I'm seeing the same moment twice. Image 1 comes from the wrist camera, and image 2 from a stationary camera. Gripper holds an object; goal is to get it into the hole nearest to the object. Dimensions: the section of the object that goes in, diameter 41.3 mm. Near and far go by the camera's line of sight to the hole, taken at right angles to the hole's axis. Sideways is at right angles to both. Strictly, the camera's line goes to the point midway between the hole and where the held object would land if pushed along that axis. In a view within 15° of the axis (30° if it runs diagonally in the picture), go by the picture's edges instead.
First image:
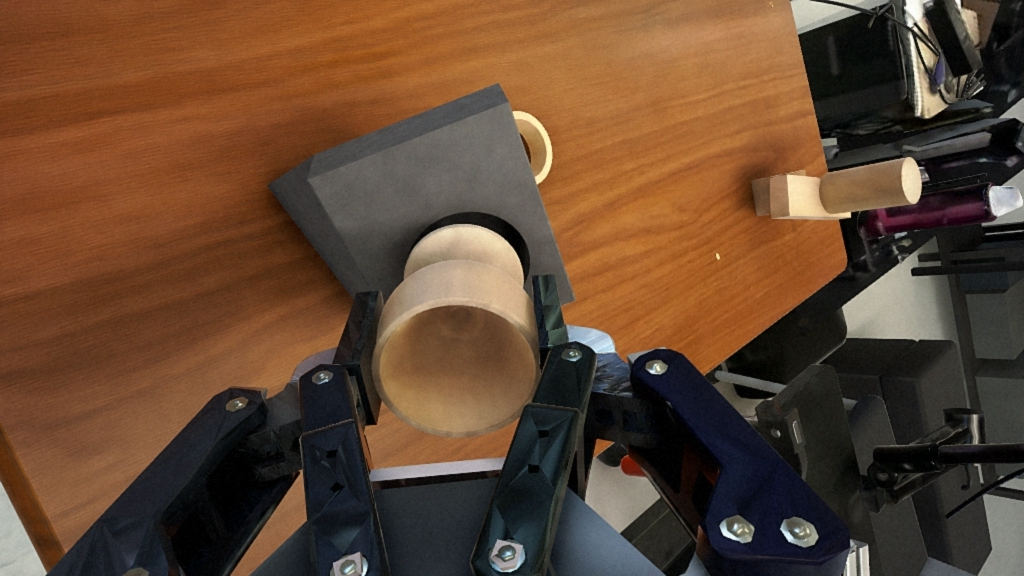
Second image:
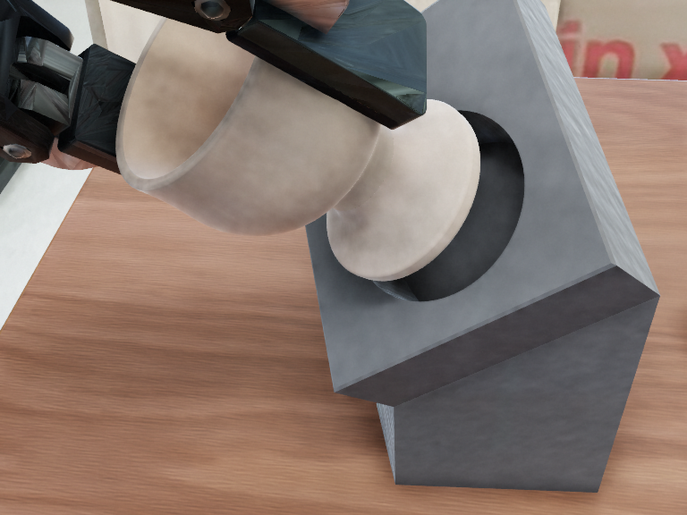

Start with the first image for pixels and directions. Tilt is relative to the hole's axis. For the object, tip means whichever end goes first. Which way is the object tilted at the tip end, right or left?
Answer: Right
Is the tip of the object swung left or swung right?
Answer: It's swung right.
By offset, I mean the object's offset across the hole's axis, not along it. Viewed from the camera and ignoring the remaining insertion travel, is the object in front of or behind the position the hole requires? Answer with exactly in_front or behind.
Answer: in_front
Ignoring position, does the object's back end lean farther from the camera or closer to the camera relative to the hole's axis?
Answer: closer
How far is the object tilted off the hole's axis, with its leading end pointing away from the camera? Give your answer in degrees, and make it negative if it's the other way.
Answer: 5
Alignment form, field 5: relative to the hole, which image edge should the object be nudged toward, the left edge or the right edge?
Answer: Right edge
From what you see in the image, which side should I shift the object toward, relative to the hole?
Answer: The right
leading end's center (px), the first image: [464, 276]
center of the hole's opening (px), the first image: [469, 267]
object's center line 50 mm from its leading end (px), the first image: [459, 357]
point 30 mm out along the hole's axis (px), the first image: [478, 314]
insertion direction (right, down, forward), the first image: [-0.16, -0.53, 0.83]
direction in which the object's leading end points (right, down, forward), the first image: [-0.04, -0.47, 0.88]
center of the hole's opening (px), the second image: [432, 203]
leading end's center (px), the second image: [406, 193]
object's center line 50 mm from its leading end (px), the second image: [222, 86]
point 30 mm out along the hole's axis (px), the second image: [347, 154]
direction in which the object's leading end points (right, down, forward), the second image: [0.71, 0.33, 0.62]
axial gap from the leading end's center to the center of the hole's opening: 7 mm
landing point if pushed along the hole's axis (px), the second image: [423, 203]
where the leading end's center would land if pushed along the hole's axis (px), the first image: [462, 267]
